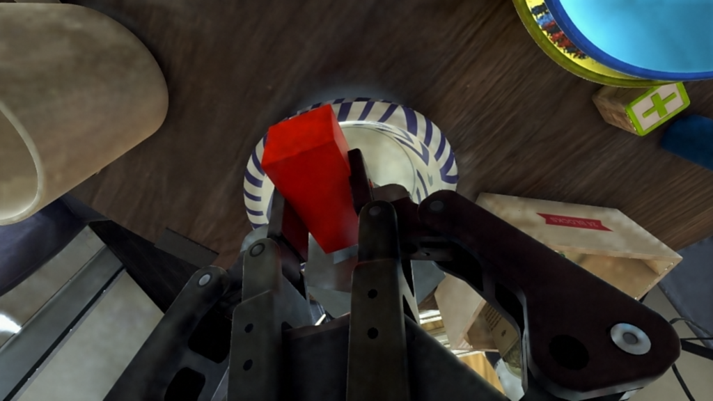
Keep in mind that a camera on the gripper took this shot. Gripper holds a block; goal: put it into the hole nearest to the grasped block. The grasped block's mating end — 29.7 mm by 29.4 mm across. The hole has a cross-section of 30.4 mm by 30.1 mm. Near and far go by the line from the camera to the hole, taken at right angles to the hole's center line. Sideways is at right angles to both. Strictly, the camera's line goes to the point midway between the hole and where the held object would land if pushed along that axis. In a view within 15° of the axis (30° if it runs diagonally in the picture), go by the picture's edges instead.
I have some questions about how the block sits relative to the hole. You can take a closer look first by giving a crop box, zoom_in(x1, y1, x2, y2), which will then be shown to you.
zoom_in(190, 90, 410, 310)
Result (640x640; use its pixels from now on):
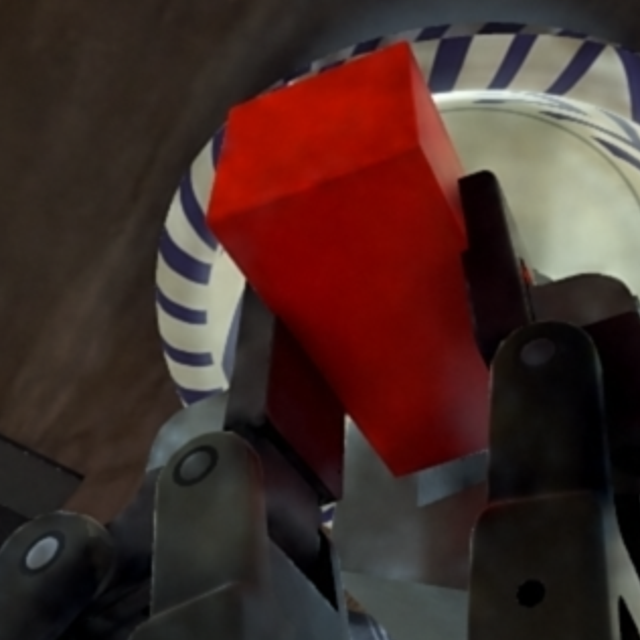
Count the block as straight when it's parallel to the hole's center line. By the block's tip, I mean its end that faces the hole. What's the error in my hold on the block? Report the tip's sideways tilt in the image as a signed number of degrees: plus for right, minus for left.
-4°
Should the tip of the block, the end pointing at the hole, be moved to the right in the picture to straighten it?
Yes
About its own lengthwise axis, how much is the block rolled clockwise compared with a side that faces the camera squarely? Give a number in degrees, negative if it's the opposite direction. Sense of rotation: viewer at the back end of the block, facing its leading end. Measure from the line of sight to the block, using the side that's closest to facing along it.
17
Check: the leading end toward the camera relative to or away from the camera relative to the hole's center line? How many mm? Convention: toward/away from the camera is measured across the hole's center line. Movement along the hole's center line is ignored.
Toward, 1.8 mm
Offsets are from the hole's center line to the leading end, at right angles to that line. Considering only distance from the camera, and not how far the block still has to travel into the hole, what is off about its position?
It is too close to the camera
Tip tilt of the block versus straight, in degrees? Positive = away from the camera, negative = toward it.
+13°
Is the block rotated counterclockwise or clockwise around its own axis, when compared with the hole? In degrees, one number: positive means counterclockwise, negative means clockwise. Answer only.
0
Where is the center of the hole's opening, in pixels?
(487, 422)
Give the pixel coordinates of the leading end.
(465, 393)
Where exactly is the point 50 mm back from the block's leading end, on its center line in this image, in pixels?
(344, 181)
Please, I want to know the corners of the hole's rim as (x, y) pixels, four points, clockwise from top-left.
(420, 403), (551, 345), (568, 446), (415, 509)
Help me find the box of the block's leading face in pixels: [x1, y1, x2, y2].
[389, 314, 555, 481]
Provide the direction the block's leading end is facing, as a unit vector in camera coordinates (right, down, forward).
[0.33, 0.67, 0.67]
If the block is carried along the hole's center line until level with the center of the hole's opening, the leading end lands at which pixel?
(489, 427)
